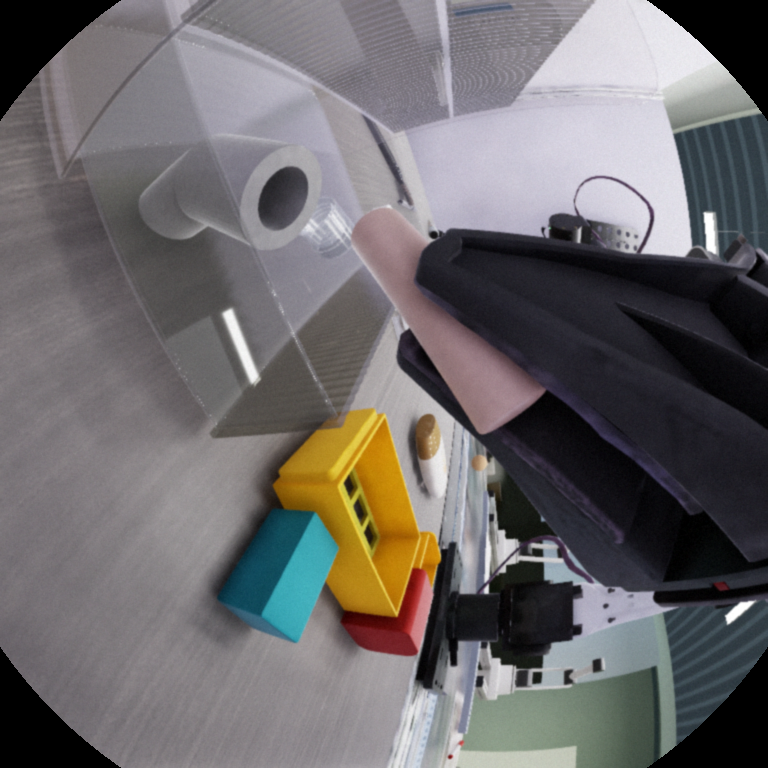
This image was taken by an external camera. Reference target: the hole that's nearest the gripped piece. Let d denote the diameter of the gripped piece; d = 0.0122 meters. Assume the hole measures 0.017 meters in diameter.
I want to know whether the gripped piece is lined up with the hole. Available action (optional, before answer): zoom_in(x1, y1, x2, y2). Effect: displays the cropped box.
zoom_in(170, 30, 640, 500)
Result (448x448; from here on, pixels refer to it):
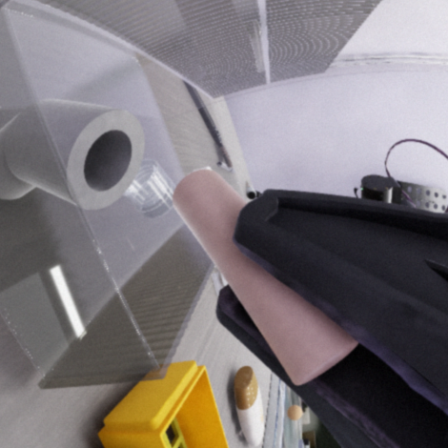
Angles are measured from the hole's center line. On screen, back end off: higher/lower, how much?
Lower, 17.4°
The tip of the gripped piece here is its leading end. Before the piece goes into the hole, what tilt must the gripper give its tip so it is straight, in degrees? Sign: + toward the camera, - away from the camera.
+24.6°
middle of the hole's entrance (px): [109, 161]
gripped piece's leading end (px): [198, 193]
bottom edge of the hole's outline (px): [97, 191]
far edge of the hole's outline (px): [128, 167]
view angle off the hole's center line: 48.3°
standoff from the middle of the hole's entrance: 27 mm
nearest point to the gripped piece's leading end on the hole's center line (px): [197, 195]
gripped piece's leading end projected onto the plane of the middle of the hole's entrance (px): [109, 159]
